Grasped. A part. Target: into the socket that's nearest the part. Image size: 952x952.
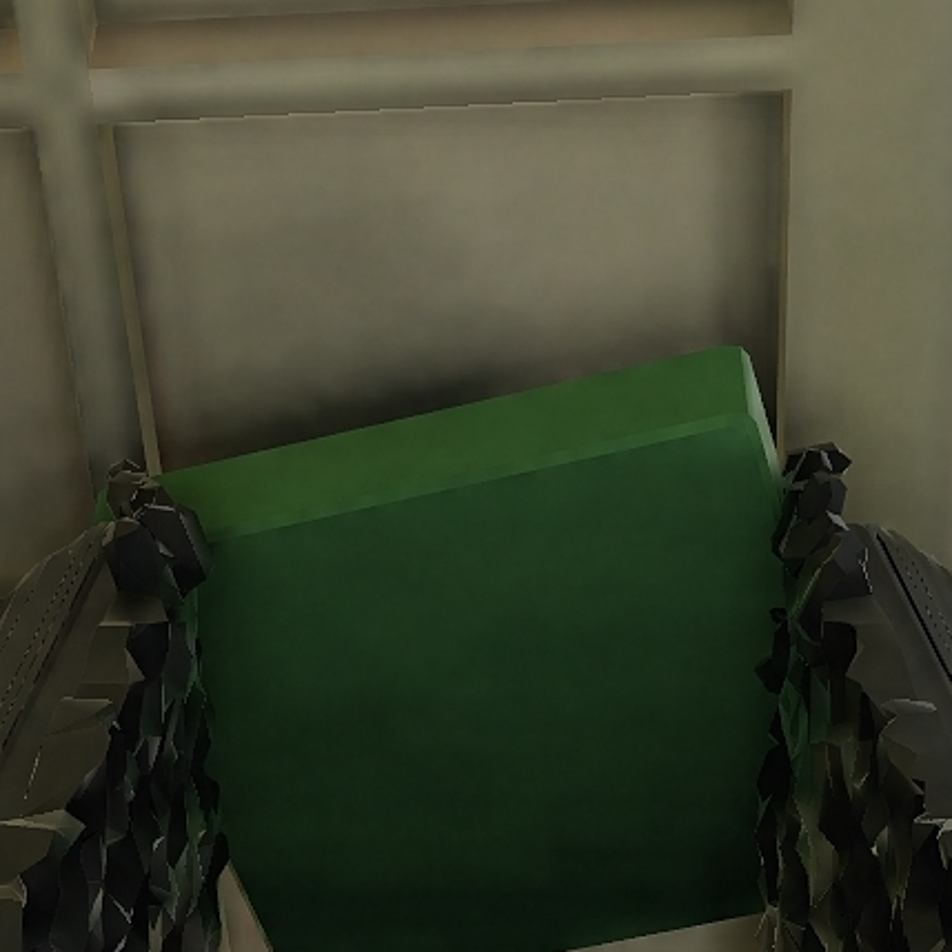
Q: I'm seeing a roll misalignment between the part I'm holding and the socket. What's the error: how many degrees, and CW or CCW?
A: 12.9° CCW

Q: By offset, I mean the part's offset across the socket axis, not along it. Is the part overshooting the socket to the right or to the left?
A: right

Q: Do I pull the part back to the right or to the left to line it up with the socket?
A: left

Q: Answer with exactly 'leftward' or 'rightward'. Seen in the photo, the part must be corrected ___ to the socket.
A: leftward

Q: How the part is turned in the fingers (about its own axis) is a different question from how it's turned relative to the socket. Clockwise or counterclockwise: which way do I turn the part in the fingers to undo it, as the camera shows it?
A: clockwise

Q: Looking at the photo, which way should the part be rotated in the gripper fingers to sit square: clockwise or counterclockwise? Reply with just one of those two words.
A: clockwise

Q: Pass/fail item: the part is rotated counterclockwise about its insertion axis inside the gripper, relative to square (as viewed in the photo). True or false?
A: True

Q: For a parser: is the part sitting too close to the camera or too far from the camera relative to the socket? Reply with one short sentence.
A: It is too far from the camera.

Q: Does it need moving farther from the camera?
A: No.
